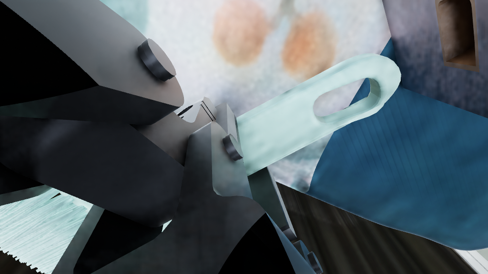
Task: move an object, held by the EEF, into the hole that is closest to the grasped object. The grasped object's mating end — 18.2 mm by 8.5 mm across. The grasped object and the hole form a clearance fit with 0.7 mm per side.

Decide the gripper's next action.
Tilt the object's back end 4° toward the camera, pivoting on its leading end. Then guide it straight in.
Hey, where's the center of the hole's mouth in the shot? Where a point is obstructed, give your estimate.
[456, 33]
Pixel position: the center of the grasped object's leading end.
[394, 67]
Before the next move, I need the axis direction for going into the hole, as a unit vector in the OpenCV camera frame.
[0.86, -0.48, -0.20]
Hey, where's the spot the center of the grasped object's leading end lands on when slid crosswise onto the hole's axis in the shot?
[394, 67]
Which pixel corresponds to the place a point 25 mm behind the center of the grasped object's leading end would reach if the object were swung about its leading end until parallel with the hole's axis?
[318, 108]
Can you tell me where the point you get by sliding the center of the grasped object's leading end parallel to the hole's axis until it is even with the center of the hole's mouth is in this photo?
[455, 34]
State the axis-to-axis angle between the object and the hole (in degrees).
4
